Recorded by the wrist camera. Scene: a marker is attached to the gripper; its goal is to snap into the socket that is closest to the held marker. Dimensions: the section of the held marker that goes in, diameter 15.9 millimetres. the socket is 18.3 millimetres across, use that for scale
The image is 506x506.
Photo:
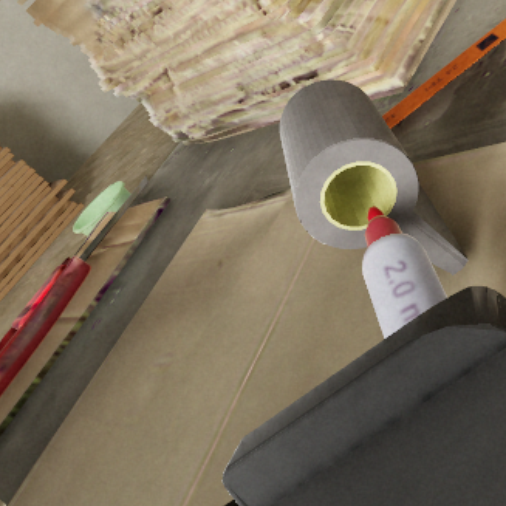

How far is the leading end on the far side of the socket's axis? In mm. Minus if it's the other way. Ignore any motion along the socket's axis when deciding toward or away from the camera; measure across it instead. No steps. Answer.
5

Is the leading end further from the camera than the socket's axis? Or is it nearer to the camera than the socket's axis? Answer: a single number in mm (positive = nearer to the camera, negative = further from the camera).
-5

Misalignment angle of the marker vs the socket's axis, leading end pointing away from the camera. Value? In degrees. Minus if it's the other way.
-12

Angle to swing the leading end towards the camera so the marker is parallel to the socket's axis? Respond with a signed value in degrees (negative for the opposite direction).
-12
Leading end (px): (372, 208)
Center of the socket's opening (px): (359, 196)
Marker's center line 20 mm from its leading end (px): (394, 263)

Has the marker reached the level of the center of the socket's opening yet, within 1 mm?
Yes
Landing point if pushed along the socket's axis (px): (372, 208)
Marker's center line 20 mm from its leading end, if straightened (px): (391, 250)
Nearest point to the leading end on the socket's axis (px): (359, 197)
